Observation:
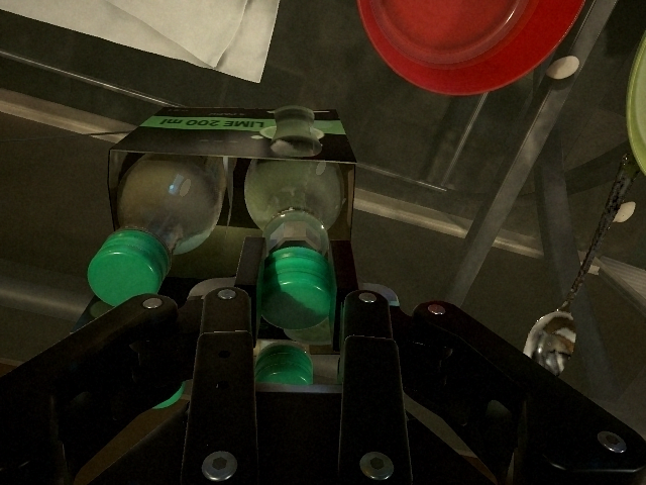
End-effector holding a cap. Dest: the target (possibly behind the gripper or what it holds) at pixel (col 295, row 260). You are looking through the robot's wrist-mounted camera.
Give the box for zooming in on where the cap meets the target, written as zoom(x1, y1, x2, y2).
zoom(230, 210, 370, 350)
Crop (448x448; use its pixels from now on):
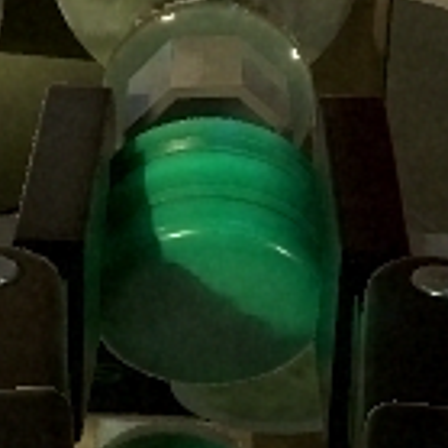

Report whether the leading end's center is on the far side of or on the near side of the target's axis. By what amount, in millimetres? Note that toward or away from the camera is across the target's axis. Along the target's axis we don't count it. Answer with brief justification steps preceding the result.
Leading end at (209, 200), target at (209, 161)
Gap along the axis ≈ 5.4 mm
Pushed straight on, it lands at (209, 176)
Its miss has a component of 14.8 px to the far side
Scale that way ≈ 7.71 px/mm
Offset = 14.8 / 7.71 = 1.9 mm
Answer: Far side, 1.9 mm

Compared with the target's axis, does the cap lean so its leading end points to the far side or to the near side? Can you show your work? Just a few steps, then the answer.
If it were straight, the cap would be seen about 30° from end-on
It's seen about 46° from end-on
Its rear end leans 46 - 30 = 16° to the far side, so its leading end points to the near side
Answer: Near side

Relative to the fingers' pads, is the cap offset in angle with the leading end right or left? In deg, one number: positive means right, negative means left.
-1
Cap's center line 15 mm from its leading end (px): (209, 304)
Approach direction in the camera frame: [-0.05, -0.45, 0.89]
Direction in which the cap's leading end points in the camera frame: [-0.04, -0.67, 0.74]
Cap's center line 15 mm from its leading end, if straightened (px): (209, 275)
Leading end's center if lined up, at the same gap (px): (209, 185)
